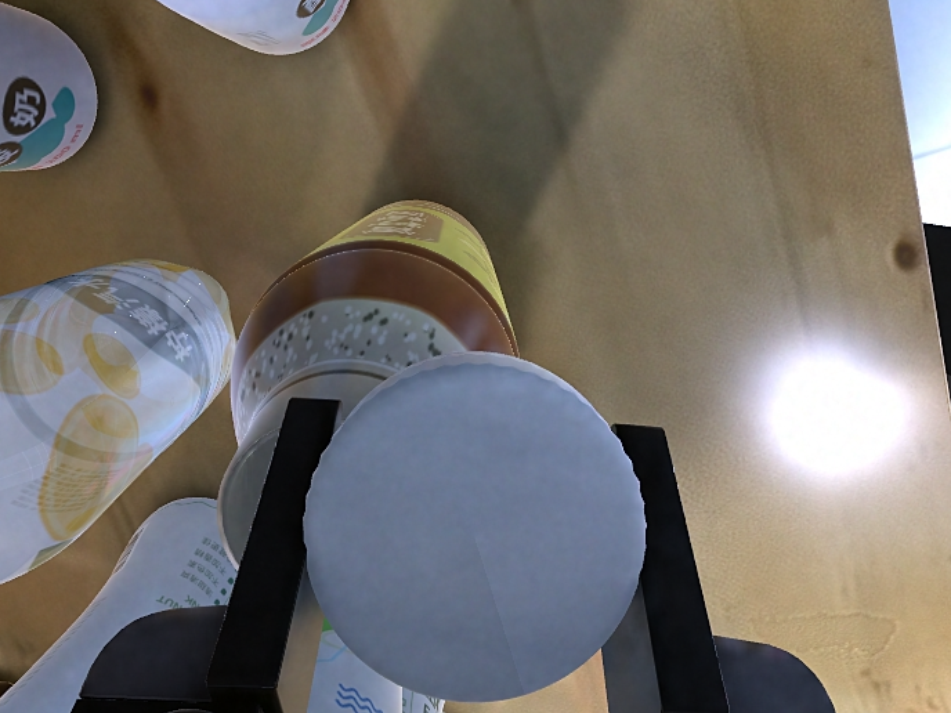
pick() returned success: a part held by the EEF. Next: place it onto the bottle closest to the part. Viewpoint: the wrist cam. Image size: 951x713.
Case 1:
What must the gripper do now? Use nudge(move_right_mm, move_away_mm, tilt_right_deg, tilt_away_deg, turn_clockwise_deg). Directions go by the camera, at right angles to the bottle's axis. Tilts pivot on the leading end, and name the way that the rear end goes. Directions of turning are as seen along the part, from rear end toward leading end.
nudge(-18.6, 9.2, 3, 11, 0)

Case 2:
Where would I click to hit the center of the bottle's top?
(331, 519)

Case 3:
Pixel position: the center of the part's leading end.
(474, 498)

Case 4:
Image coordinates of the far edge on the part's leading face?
(448, 641)

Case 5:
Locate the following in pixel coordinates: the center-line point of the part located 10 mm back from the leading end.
(474, 522)

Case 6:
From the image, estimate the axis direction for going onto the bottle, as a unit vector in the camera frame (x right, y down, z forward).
[-0.02, -0.25, 0.97]

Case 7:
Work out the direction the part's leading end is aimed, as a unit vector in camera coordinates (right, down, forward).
[-0.01, -0.05, 1.00]

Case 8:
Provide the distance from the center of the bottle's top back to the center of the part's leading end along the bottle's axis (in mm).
5

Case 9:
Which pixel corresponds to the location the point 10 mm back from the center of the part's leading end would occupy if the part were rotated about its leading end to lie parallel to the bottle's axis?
(475, 538)

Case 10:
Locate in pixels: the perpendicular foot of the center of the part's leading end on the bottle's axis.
(324, 539)
